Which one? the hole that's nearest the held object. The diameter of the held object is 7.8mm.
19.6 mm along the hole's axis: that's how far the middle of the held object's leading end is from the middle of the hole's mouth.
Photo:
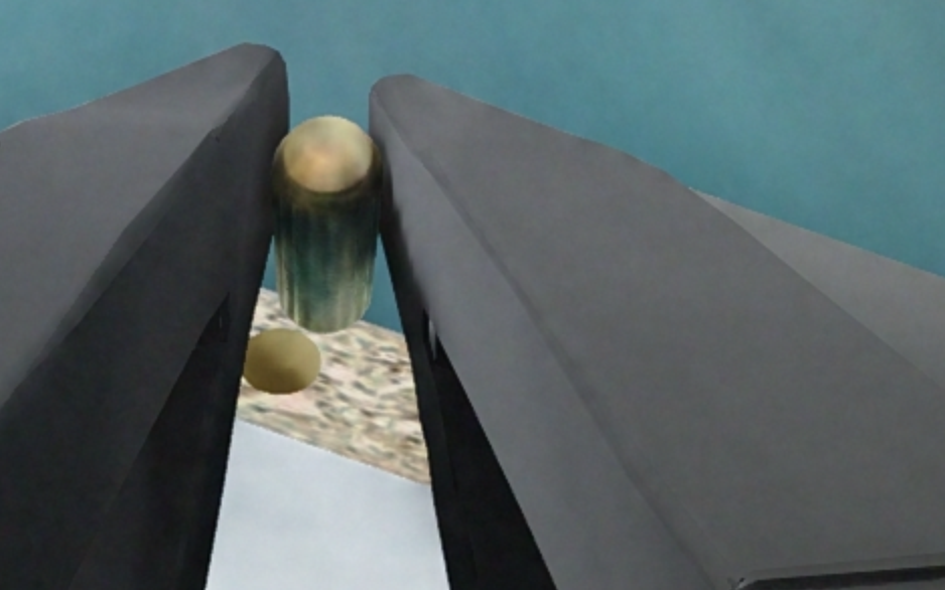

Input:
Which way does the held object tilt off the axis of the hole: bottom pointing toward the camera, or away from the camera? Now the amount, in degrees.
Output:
Away, 15.5°

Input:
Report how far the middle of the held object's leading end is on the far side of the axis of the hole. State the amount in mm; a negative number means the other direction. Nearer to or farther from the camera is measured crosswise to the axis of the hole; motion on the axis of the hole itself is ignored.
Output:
-8.6

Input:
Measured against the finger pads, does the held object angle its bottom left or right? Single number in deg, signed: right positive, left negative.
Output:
0.2
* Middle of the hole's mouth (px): (279, 361)
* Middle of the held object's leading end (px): (324, 300)
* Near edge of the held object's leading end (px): (324, 340)
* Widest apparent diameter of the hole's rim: 84 px
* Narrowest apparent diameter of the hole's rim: 66 px
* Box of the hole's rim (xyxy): [237, 328, 321, 395]
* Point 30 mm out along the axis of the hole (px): (278, 138)
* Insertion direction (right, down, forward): [-0.03, 0.68, 0.73]
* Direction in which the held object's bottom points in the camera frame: [-0.02, 0.46, 0.89]
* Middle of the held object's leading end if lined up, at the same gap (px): (278, 224)
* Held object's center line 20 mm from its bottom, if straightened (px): (329, 125)
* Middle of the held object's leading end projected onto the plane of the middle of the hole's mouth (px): (320, 435)
